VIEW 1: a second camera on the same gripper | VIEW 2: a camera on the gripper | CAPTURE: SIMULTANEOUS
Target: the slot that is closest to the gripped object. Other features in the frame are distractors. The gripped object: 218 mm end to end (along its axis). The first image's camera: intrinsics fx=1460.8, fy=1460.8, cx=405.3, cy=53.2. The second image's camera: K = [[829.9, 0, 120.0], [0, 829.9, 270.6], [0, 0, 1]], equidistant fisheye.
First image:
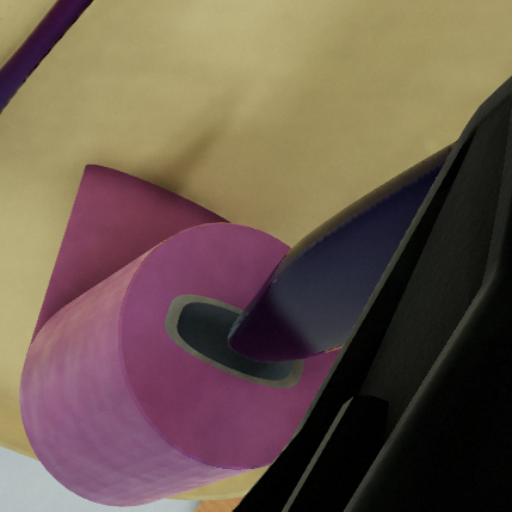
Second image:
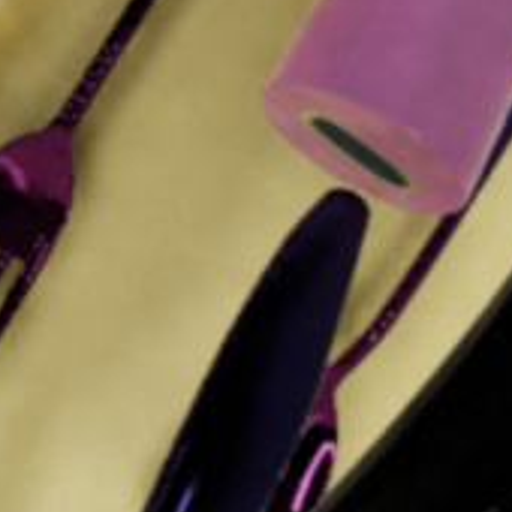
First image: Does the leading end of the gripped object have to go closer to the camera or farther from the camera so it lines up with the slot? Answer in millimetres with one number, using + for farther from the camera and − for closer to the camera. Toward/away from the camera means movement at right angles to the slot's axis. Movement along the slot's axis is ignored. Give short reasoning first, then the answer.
The first image: leading end at (247, 348), slot at (236, 341)
The second image: leading end at (353, 191), slot at (360, 153)
Let g be the gap along the axis, d the offset away from the first image's camera, and s the offset downward in the first image
s ≈ 1.5 mm
In the first image it looks 1.0 mm out along the axis: 0.48 g + 0.88 d - 0.01 s = 1.0
In the second image it looks 5.6 mm out along the axis: 0.94 g + 0.13 d - 0.31 s = 5.6
Solving: g = 6.8 mm, d = -2.6 mm
Answer: 2.6

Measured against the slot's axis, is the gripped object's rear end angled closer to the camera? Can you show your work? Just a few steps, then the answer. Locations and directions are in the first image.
If it were straight, the gripped object would be seen about 29° from end-on
It's seen about 25° from end-on
Its rear end leans 29 - 25 = 4° closer to the camera, so its leading end points farther from the camera
Answer: yes

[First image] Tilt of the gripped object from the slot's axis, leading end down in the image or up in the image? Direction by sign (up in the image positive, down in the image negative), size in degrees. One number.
-3

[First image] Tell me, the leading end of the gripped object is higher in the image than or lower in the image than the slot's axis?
lower
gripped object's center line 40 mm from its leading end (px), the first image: (368, 271)
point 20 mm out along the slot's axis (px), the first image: (300, 310)
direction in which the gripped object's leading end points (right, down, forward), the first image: [-0.46, 0.39, 0.80]
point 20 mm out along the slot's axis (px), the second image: (301, 261)
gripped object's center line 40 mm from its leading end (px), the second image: (242, 429)
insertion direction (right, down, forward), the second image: [0.51, -0.85, 0.08]
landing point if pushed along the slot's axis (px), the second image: (373, 154)
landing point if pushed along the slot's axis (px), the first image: (226, 357)

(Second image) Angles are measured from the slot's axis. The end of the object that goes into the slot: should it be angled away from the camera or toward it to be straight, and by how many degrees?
Away from the camera, 2°

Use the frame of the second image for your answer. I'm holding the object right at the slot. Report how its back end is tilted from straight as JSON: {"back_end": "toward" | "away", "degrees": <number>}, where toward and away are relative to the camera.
{"back_end": "away", "degrees": 2}
